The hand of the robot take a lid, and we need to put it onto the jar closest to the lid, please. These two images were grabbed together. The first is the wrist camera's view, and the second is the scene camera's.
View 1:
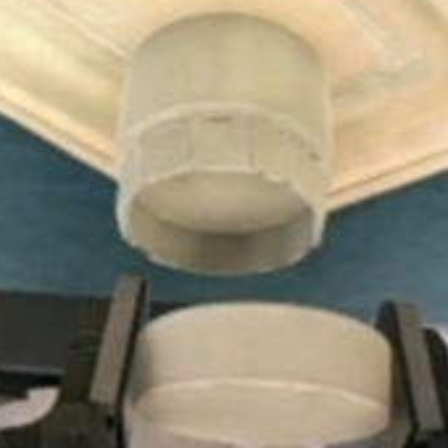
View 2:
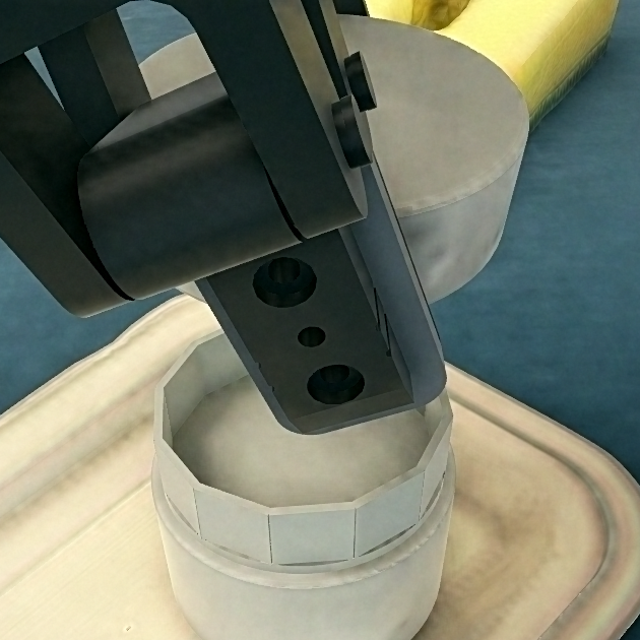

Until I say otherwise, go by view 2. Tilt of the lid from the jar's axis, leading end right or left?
Left
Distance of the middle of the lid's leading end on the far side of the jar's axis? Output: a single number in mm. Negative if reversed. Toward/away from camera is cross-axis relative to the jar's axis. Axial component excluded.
11.0
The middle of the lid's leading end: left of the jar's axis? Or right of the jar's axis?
Right
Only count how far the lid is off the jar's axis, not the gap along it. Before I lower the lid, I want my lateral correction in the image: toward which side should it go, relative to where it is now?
The left.
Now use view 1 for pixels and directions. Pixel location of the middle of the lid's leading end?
(264, 347)
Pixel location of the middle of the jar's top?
(220, 227)
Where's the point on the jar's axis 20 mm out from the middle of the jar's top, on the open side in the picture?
(216, 306)
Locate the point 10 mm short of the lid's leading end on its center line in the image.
(262, 392)
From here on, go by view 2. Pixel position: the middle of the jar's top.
(298, 400)
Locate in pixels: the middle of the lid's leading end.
(309, 206)
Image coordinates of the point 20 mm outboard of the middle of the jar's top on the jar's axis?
(295, 298)
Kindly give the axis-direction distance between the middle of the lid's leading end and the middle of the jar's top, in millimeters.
27.7
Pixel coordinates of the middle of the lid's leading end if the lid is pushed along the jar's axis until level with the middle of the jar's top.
(311, 354)
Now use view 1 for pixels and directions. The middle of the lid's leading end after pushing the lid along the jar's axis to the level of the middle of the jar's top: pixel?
(267, 236)
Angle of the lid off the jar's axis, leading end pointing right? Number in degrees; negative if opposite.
1
